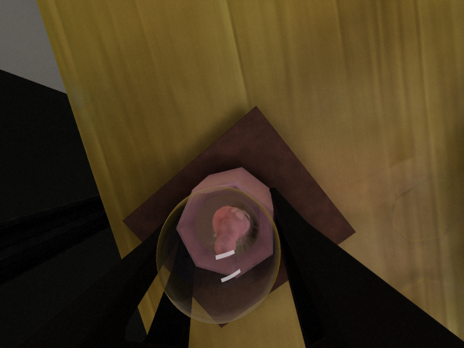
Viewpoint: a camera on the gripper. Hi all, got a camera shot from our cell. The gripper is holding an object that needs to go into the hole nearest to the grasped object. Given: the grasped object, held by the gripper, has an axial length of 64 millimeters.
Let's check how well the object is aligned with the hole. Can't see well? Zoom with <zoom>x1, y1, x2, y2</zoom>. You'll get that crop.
<zoom>120, 110, 320, 310</zoom>
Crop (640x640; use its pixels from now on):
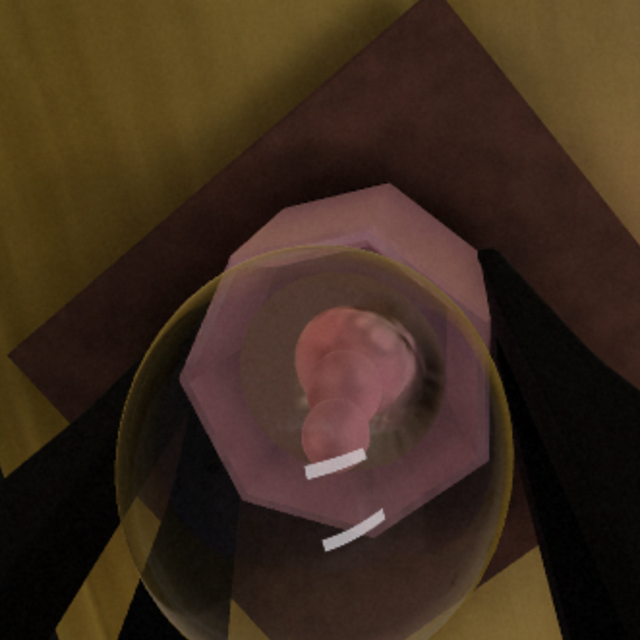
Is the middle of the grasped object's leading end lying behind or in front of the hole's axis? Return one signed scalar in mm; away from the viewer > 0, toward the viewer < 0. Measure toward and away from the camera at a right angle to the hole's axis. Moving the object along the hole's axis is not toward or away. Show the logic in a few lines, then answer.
Leading end at [363, 303], hole at [359, 310]
Gap along the axis ≈ 2.4 mm
Pushed straight in, it lands at [364, 299]
Its miss has a component of 11.5 px toward the viewer
Scale that way ≈ 4.73 px/mm
Offset = 11.5 / 4.73 = 2.4 mm
Answer: -2.4
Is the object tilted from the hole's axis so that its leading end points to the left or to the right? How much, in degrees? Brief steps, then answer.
Leading end at [363, 303]
50 mm back along its center line: [309, 451]
If it were straight, that would be at [356, 456]
The difference has a component of 47.1 px to the left
At about 9.88 px/mm, that's 47.1 / 9.88 = 4.8 mm
Its rear end leans asin(4.8 / 50) = 6° that way, so its leading end points to the right
Answer: right, 6°
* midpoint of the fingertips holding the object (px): [354, 289]
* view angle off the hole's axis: 18°
